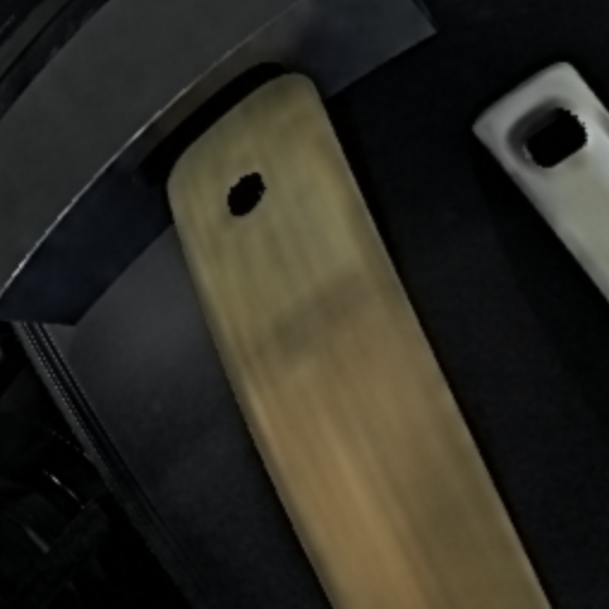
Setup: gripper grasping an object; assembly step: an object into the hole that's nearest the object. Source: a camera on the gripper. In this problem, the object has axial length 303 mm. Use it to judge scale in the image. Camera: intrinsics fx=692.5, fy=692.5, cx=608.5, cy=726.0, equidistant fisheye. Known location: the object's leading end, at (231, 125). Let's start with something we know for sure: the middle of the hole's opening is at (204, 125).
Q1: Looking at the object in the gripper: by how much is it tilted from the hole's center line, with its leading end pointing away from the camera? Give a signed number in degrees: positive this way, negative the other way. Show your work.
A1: If it were straight, the object would be seen about 46° from end-on
It's seen about 42° from end-on
Its tail end leans 46 - 42 = 4° closer to the camera, so its leading end points farther from the camera
Final answer: +4
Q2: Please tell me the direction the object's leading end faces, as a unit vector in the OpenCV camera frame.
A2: [-0.43, -0.89, -0.18]
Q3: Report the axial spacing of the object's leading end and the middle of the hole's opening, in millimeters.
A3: 2.4 mm
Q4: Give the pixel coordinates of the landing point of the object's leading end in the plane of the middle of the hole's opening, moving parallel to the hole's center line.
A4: (227, 115)
